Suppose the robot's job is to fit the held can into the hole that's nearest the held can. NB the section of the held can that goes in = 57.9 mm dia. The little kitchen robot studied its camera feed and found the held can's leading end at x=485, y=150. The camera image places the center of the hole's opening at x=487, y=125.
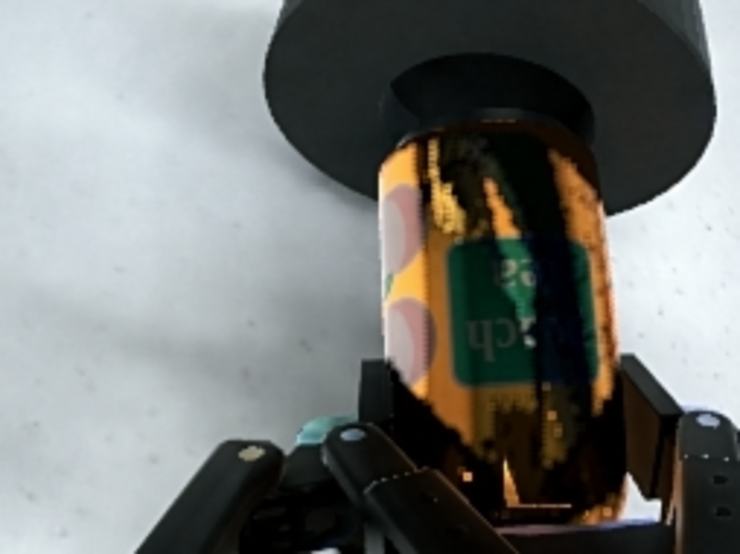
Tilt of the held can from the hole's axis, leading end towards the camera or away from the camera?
Towards

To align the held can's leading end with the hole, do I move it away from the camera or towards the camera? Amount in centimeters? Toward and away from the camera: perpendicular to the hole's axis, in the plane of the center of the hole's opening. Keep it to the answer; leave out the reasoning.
0.3 cm towards

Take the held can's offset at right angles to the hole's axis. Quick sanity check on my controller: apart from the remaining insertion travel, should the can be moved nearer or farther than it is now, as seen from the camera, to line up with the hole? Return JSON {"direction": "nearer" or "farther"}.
{"direction": "nearer"}

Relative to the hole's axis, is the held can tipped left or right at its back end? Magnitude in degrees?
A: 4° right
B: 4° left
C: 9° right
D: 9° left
C

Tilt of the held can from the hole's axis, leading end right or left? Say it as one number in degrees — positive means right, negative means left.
-9

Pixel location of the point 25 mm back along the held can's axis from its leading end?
x=493, y=237

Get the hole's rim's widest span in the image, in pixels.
217

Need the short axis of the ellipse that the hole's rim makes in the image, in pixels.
127

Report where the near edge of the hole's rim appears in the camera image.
x=493, y=53

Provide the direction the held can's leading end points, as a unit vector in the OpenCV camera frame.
[-0.04, -0.99, 0.16]

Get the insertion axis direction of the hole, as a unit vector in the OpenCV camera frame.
[0.14, -0.95, 0.27]

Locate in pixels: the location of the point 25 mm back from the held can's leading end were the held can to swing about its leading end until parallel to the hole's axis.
x=477, y=232

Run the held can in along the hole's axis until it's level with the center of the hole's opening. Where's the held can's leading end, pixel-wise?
x=487, y=131
